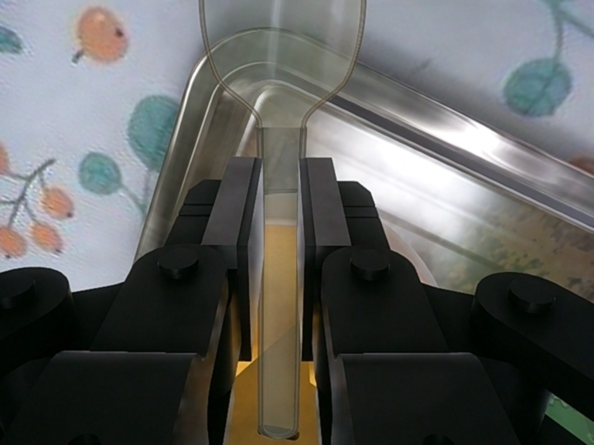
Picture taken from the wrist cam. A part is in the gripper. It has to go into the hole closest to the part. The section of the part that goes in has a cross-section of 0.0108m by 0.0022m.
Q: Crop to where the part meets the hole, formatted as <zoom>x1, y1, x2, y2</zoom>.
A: <zoom>200, 295, 350, 445</zoom>
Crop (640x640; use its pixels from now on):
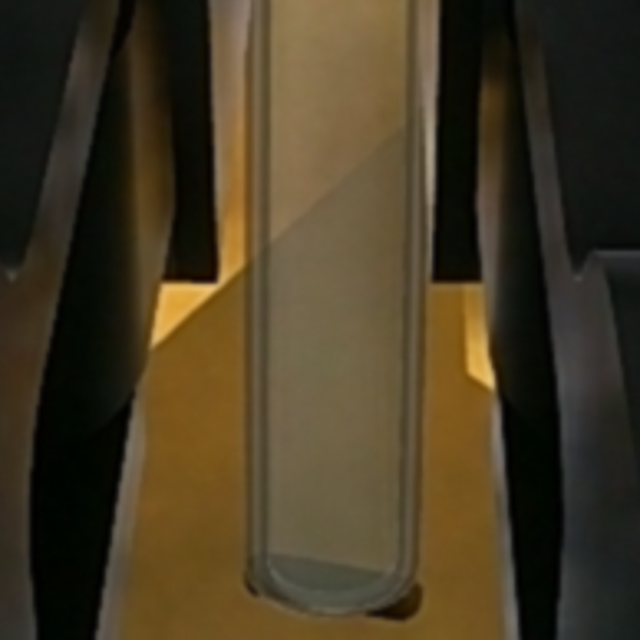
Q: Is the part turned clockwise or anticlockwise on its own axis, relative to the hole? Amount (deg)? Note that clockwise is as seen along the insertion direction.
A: anticlockwise, 12.4°
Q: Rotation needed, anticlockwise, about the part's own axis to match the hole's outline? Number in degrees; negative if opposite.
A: -12.4
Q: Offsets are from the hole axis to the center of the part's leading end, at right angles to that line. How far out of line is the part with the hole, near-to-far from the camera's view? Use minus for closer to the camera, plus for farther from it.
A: -6.9 mm
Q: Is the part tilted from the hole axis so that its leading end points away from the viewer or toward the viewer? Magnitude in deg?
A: toward, 4.2°
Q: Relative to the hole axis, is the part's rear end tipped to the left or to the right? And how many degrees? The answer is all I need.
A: left, 0.5°
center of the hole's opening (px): [332, 585]
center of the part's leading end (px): [332, 613]
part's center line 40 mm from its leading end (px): [337, 100]
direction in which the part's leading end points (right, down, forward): [-0.02, 0.89, 0.45]
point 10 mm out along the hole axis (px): [334, 485]
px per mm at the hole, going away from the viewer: 12.8
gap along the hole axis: 6.5 mm
